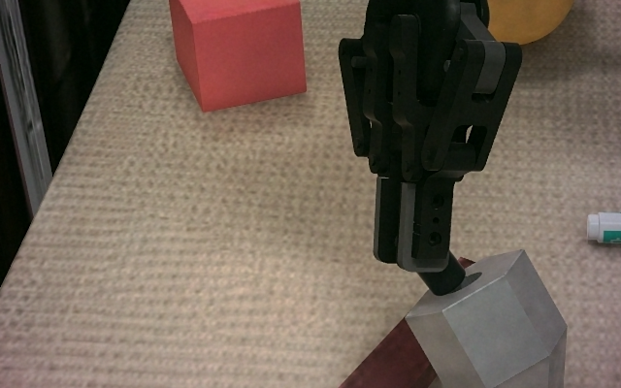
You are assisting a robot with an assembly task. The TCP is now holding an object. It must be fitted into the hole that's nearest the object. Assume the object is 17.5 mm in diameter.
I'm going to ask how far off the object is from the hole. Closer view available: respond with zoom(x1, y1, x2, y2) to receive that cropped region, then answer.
zoom(410, 250, 510, 350)
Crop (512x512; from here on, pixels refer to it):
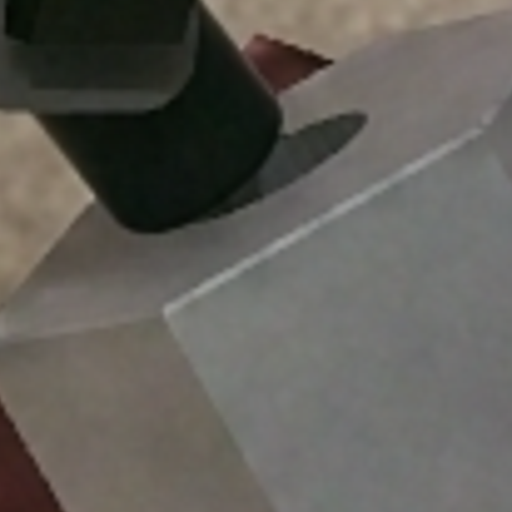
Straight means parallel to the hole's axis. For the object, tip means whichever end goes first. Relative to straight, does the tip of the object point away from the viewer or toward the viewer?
away
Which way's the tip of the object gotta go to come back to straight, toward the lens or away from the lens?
Toward
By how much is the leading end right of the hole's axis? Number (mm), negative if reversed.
-5.2
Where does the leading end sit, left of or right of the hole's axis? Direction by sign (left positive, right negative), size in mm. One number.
5.2
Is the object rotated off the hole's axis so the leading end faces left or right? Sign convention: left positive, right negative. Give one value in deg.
-7
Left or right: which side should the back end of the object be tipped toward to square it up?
Right
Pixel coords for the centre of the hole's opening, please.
[273, 167]
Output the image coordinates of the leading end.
[205, 172]
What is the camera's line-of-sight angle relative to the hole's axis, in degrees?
78°
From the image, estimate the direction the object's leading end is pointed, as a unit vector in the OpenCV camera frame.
[0.59, 0.75, 0.30]
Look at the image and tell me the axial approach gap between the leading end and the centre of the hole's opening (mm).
2.4 mm
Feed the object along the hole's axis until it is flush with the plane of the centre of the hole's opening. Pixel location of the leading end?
[219, 196]
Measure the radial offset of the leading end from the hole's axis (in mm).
5.2 mm
